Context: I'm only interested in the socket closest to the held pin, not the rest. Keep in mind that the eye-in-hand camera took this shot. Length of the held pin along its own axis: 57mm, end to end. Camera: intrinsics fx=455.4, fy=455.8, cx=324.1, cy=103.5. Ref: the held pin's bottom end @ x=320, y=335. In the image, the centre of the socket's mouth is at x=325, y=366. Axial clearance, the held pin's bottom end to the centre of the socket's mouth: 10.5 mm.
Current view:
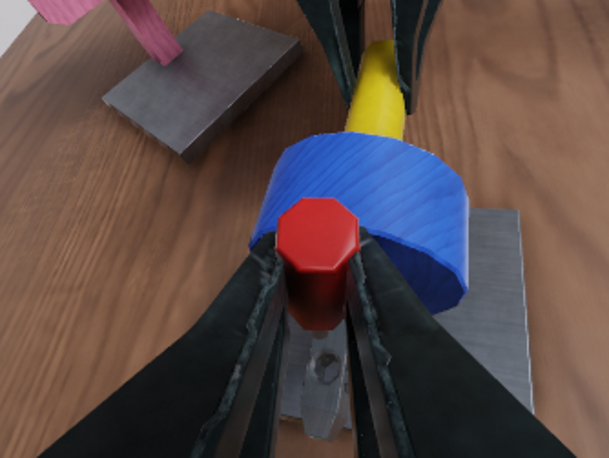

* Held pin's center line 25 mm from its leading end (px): x=319, y=299
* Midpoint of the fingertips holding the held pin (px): x=319, y=250
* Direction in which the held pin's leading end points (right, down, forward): [0.00, 0.69, 0.72]
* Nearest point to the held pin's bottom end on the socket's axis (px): x=313, y=355
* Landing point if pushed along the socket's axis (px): x=331, y=347

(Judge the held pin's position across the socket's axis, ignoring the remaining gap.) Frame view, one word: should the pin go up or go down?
down

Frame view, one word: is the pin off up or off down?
up

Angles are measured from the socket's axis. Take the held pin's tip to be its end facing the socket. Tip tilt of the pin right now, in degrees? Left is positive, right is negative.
+17°

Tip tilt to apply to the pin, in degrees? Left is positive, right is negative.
-17°
